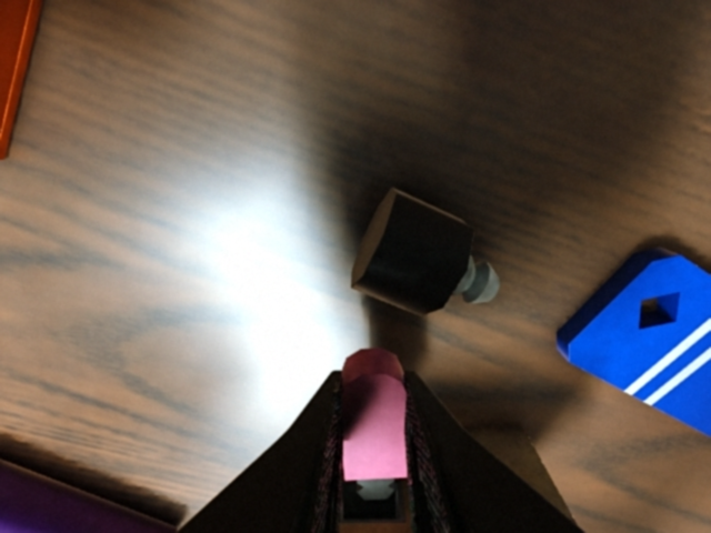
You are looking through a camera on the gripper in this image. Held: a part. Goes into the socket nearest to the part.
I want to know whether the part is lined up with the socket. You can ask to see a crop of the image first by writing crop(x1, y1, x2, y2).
crop(280, 273, 540, 533)
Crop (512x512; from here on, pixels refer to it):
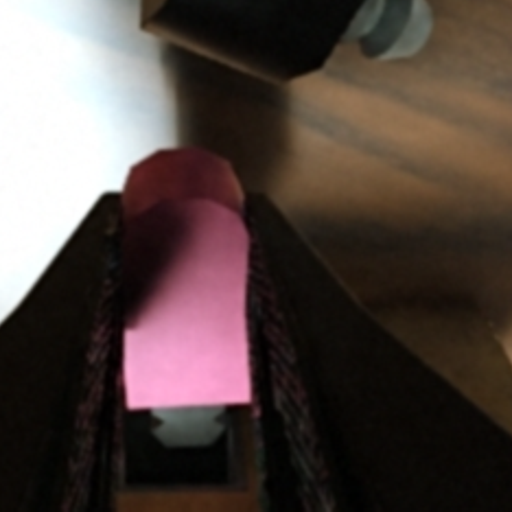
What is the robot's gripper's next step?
Twist the part 2 degrees clockwise, as seen from its rear end. Shift the part 2.3 mm left and 1.9 mm to the far side. Then push it straight in.
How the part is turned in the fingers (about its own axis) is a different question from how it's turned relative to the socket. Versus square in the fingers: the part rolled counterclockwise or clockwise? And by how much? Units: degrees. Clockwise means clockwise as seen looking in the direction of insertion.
Counterclockwise, 3 degrees
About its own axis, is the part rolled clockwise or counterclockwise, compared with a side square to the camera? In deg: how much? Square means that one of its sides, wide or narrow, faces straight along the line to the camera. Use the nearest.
Counterclockwise, 3 degrees
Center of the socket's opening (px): [175, 447]
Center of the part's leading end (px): [188, 432]
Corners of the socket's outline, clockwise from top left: [121, 413], [229, 412], [236, 484], [117, 484]
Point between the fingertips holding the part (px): [184, 222]
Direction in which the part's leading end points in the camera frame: [0.04, 0.92, 0.40]
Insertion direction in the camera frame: [0.03, 0.92, 0.39]
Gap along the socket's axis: 7.6 mm
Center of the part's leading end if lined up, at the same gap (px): [175, 420]
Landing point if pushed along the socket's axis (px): [188, 458]
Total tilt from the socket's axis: 1 degree
